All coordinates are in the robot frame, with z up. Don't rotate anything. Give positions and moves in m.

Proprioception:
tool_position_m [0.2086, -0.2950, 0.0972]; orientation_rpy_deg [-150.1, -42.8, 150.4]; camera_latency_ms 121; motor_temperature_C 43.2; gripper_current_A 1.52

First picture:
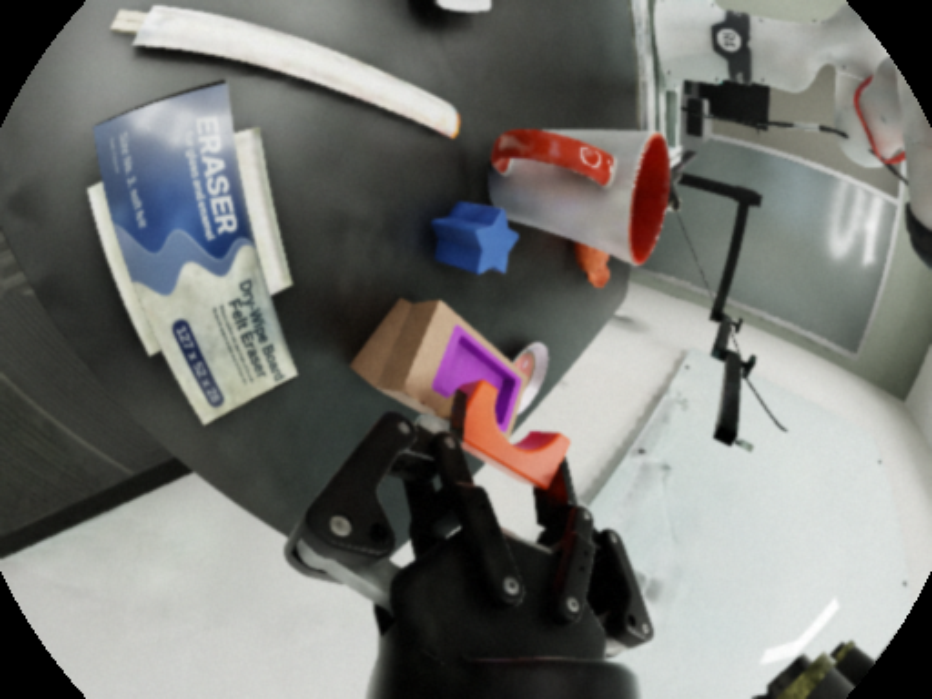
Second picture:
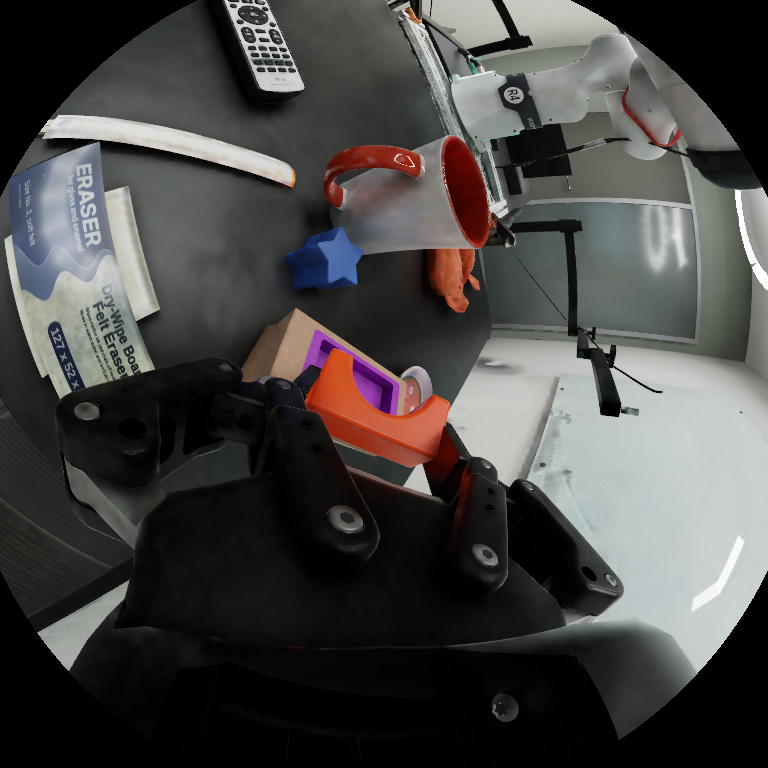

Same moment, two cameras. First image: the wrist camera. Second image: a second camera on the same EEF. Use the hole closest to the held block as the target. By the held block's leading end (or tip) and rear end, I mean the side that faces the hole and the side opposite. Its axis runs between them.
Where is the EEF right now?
[0.2086, -0.2950, 0.0972]
